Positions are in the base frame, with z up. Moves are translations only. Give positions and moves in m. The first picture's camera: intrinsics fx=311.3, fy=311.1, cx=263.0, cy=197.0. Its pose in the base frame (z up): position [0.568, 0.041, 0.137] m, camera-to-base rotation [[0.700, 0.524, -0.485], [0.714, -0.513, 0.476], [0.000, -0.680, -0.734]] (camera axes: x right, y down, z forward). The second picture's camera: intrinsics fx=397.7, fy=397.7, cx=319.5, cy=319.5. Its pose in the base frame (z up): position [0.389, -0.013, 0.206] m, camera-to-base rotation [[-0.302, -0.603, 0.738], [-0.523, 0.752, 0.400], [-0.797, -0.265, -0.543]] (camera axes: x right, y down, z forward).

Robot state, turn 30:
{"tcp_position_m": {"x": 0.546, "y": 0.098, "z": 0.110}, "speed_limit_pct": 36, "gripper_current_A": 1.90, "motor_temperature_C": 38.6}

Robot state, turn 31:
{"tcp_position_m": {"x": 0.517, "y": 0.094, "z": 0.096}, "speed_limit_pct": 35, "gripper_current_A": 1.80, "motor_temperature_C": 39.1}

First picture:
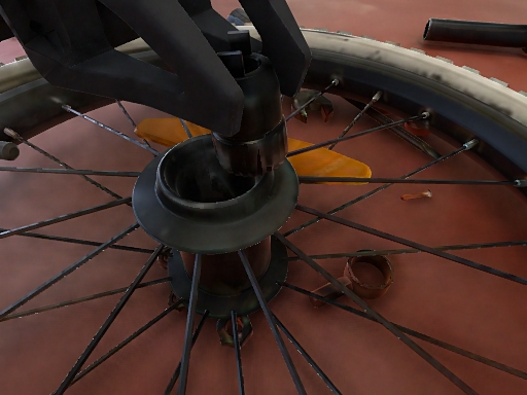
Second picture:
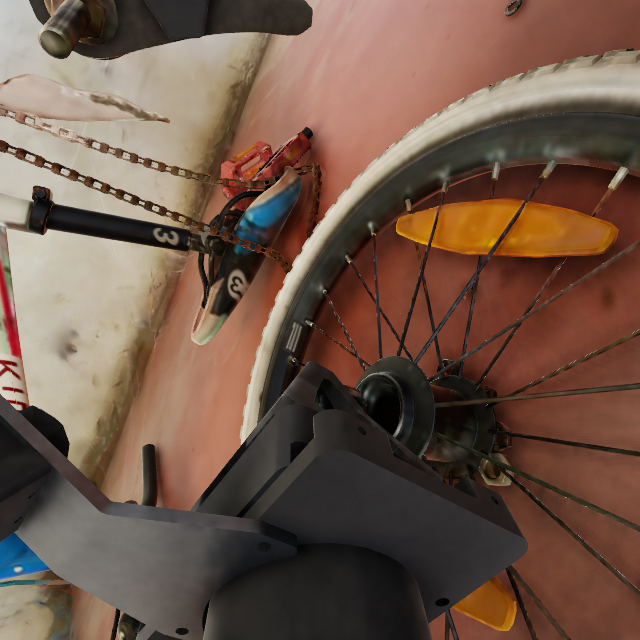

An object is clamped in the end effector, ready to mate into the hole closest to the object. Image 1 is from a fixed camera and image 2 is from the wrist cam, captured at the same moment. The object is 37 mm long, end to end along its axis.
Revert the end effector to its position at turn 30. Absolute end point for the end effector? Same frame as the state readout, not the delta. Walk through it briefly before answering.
Now at {"x": 0.517, "y": 0.094, "z": 0.096}
Move by {"x": 0.029, "y": 0.004, "z": 0.014}
x: 0.517 + 0.029 = 0.546
y: 0.094 + 0.004 = 0.098
z: 0.096 + 0.014 = 0.110
So: {"x": 0.546, "y": 0.098, "z": 0.110}
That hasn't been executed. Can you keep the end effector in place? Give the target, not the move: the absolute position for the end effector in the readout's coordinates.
{"x": 0.517, "y": 0.094, "z": 0.096}
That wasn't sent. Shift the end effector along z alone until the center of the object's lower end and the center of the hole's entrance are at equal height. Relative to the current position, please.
{"x": 0.000, "y": 0.000, "z": -0.003}
